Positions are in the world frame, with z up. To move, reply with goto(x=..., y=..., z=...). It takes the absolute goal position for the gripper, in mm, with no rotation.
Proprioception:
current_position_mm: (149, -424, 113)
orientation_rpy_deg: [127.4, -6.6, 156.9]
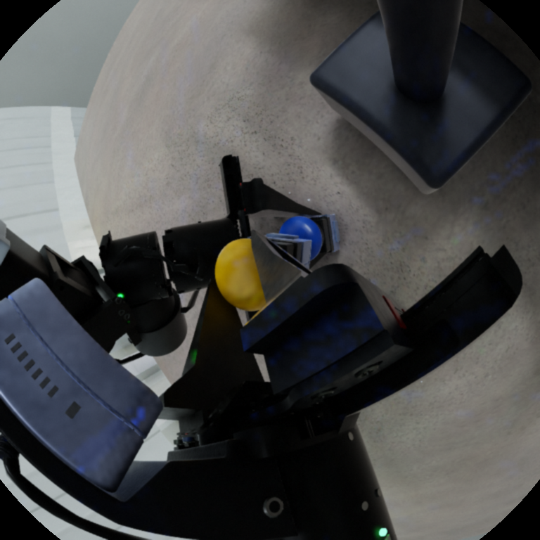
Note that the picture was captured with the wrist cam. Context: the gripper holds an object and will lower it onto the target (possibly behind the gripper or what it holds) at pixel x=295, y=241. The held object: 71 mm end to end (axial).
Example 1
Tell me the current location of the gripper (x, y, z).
(149, -424, 113)
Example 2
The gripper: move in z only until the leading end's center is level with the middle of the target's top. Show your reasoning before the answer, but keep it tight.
Now at (149, -424, 113)
Move by (0, 0, -16)
x: 149 + 0 = 149
y: -424 + 0 = -424
z: 113 - 16 = 97
Final answer: goto(x=149, y=-424, z=97)
